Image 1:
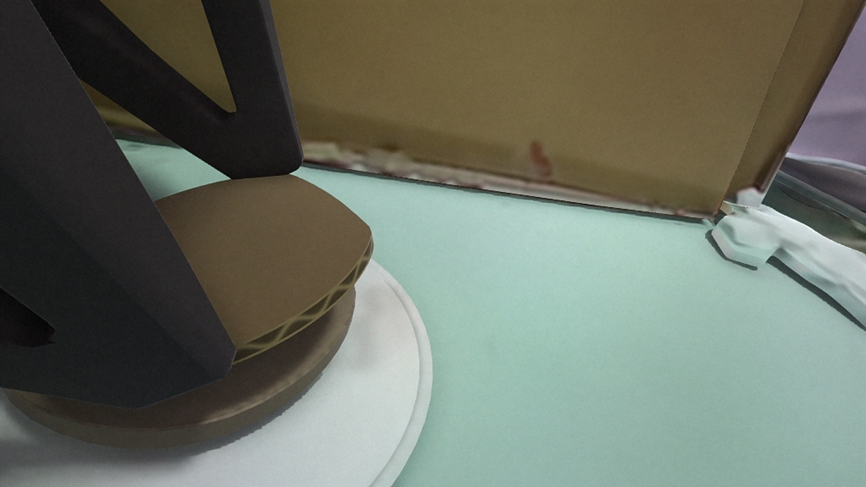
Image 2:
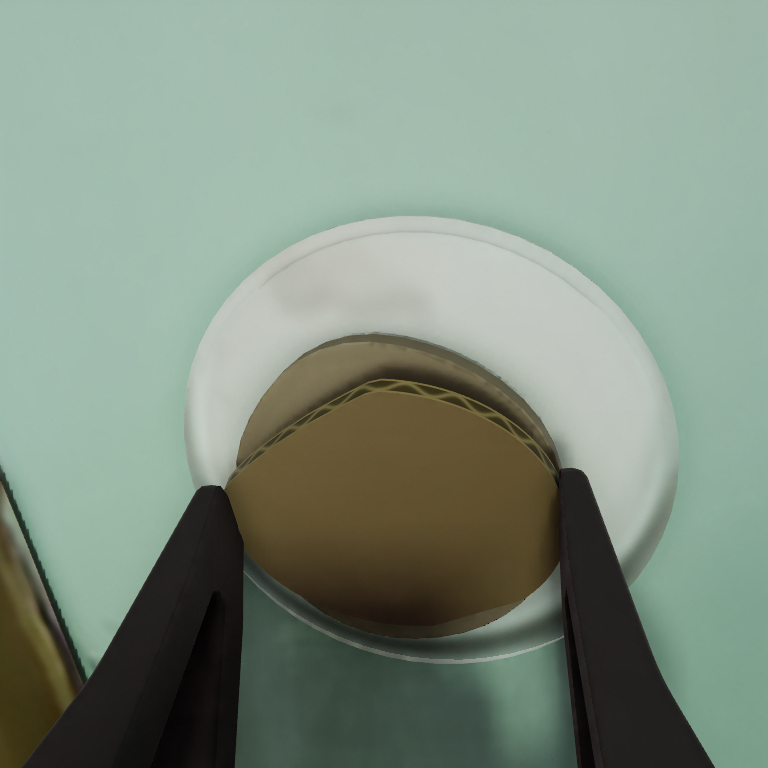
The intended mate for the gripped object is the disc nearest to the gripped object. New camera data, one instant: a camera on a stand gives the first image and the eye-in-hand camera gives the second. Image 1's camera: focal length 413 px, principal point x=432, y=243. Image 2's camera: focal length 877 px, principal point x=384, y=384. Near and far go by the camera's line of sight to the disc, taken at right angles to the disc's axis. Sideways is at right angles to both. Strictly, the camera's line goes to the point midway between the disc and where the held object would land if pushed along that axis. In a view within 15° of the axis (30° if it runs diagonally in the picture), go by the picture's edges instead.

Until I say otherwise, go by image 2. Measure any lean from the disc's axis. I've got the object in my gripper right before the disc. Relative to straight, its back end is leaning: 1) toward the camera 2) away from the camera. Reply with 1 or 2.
2
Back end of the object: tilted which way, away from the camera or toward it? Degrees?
Away from the camera, 19°
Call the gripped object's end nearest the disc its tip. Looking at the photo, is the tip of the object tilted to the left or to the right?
To the left.
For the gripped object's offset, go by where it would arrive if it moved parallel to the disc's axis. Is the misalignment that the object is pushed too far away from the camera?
No
